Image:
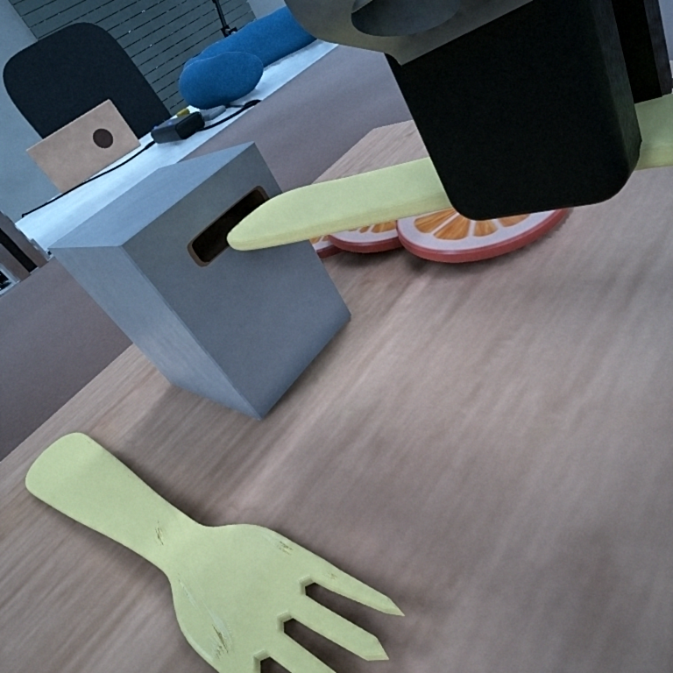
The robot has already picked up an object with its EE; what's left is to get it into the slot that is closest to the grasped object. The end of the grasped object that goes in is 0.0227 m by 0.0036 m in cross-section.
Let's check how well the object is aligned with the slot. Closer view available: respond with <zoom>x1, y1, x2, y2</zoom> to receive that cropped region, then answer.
<zoom>140, 0, 510, 370</zoom>
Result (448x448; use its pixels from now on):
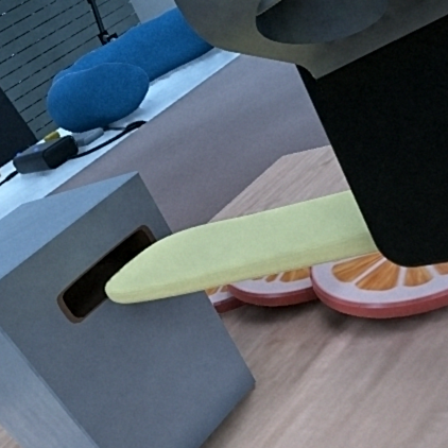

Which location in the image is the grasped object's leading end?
(127, 271)

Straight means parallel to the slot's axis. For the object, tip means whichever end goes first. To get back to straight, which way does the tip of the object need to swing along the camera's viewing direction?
Toward the camera

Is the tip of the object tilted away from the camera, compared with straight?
Yes

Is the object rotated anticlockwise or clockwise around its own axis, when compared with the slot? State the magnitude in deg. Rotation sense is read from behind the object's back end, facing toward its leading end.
clockwise, 0.8°

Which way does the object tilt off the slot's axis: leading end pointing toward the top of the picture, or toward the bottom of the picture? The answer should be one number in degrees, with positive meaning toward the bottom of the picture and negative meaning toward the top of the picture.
4.9

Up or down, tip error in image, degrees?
Down 4.9°

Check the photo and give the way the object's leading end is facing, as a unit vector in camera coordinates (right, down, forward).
[-0.66, -0.04, 0.75]

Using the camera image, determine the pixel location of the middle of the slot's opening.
(110, 272)

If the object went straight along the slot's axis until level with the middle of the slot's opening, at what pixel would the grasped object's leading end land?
(110, 272)

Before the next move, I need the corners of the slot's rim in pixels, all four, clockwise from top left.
(58, 295), (141, 225), (157, 252), (78, 322)
